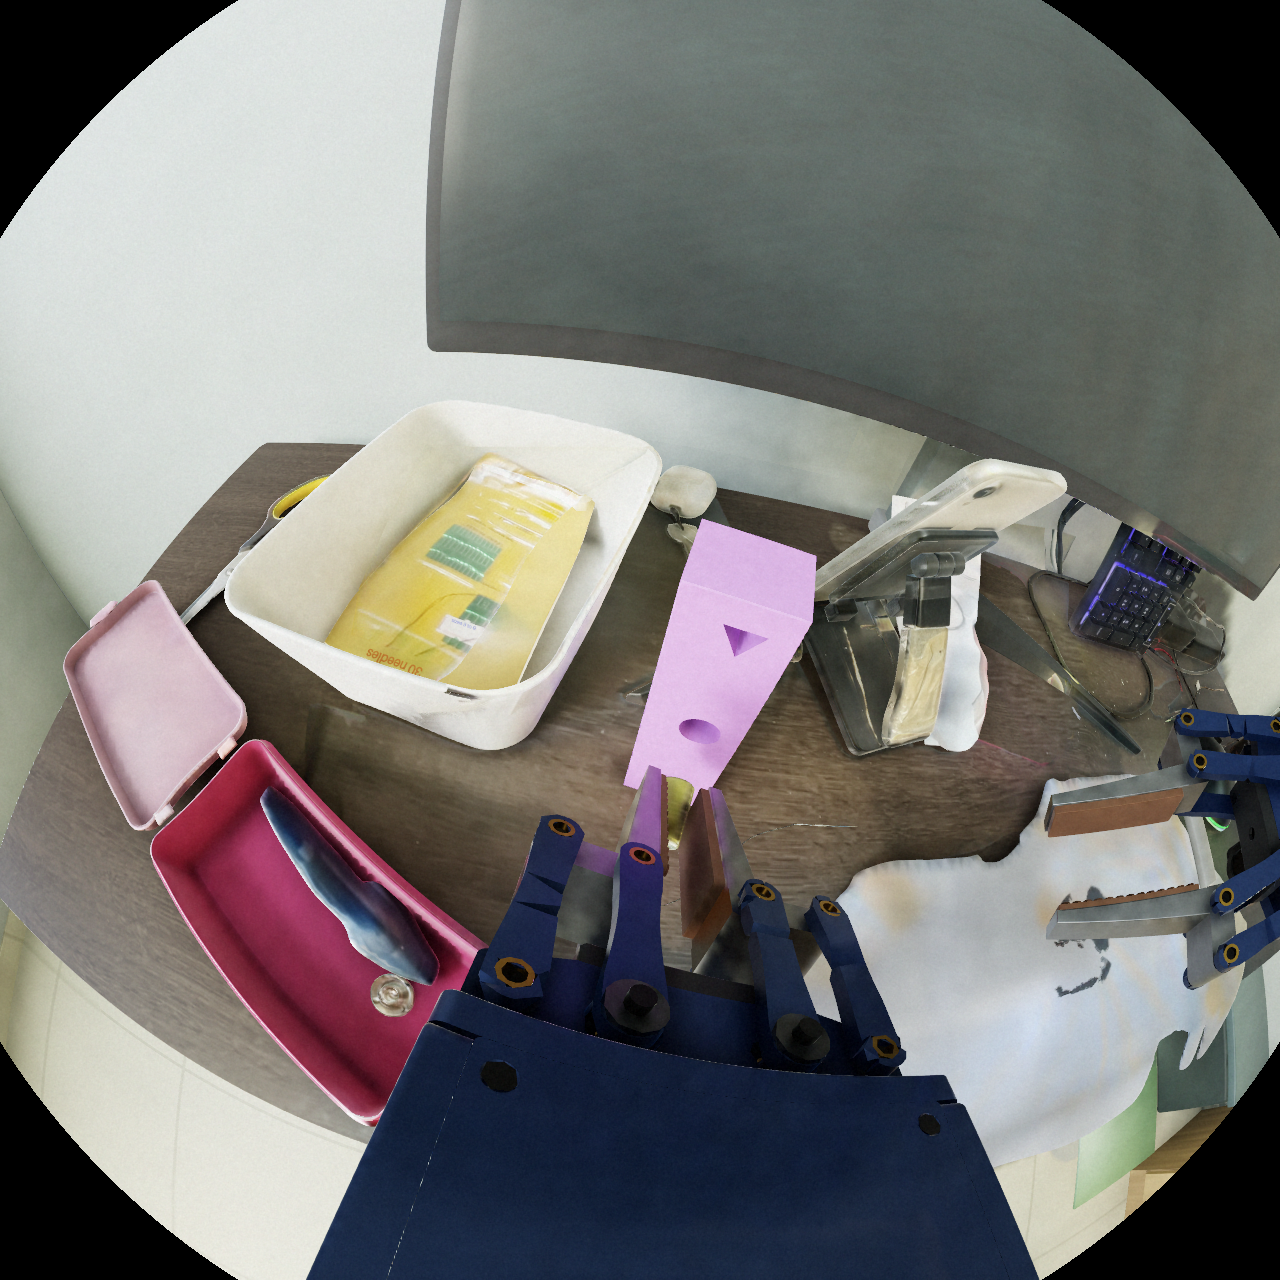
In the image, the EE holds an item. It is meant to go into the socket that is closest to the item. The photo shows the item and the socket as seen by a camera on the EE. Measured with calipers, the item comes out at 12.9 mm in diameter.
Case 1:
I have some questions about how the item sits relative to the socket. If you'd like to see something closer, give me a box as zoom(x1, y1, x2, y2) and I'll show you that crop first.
zoom(640, 710, 790, 860)
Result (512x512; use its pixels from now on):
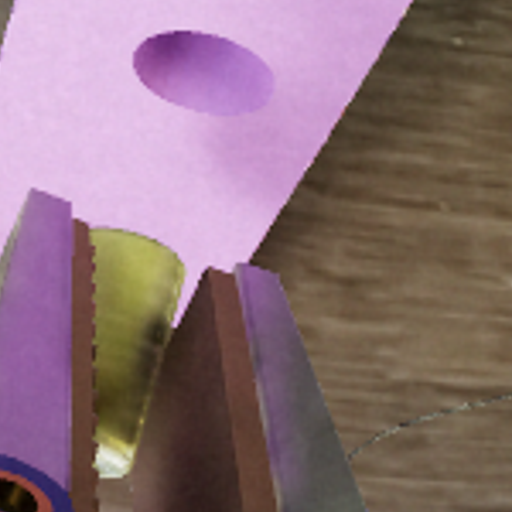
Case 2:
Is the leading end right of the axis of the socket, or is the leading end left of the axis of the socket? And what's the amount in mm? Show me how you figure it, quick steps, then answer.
Leading end at [128, 249], socket at [203, 74]
Gap along the axis ≈ 23.0 mm
Pushed straight in, it lands at [179, 66]
Its miss has a component of 25.7 px left
Scale that way ≈ 9.17 px/mm
Offset = 25.7 / 9.17 = 2.8 mm
Final answer: left, 2.8 mm
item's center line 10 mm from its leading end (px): [102, 339]
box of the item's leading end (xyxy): [68, 222, 188, 274]
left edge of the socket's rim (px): [131, 55]
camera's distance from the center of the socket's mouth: 19.5 cm
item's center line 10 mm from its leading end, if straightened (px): [103, 335]
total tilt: 7 deg
